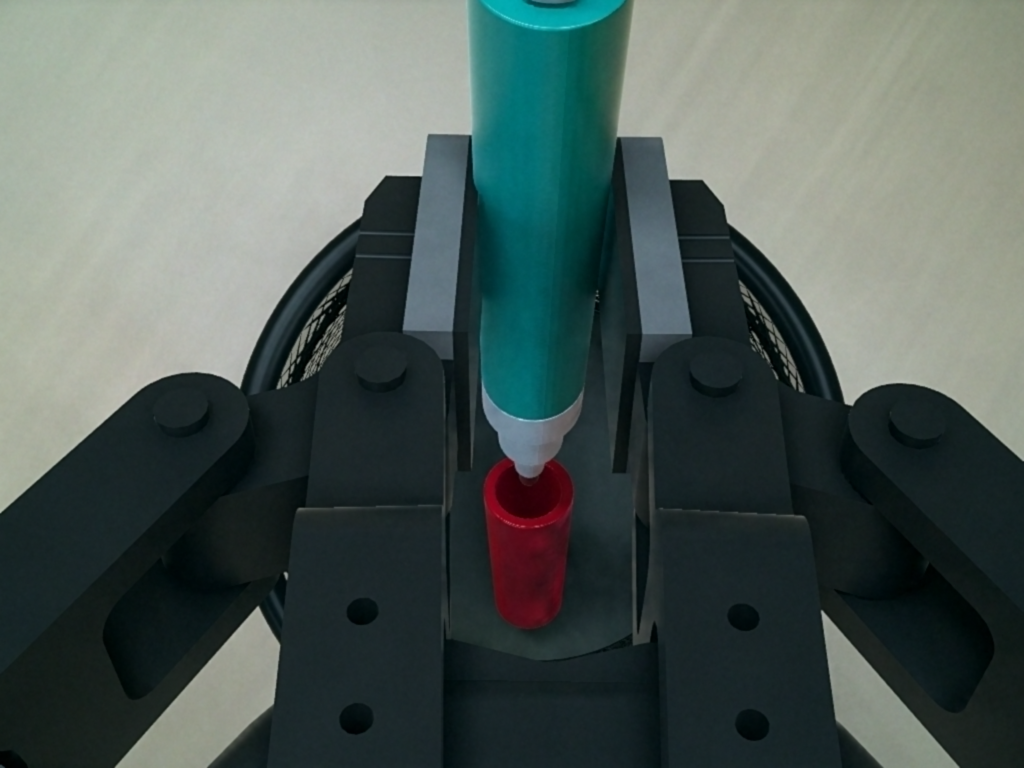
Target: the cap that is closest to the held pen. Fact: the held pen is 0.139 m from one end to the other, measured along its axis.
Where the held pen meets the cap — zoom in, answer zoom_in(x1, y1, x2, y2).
zoom_in(390, 360, 640, 610)
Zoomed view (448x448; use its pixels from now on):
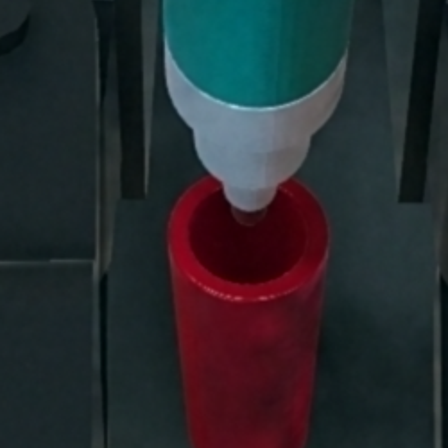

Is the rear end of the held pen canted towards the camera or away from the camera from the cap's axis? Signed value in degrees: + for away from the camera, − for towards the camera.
-12

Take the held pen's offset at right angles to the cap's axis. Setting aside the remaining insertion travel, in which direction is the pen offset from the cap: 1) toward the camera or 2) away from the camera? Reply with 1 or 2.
2

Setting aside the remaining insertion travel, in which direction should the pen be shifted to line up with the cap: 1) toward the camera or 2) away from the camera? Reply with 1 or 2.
1

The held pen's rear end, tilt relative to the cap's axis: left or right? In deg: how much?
Right, 1 degree
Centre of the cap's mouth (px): (248, 231)
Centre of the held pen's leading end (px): (248, 213)
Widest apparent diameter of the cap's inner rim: 120 px
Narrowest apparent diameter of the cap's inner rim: 100 px
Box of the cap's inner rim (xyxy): [189, 182, 308, 282]
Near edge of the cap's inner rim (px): (248, 283)
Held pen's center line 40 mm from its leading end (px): (256, 44)
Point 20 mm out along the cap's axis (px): (249, 118)
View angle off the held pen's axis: 22 degrees
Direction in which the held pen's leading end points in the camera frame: [0.00, 0.44, 0.90]
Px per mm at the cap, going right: 9.6
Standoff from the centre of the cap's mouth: 1.9 mm
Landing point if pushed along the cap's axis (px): (248, 223)
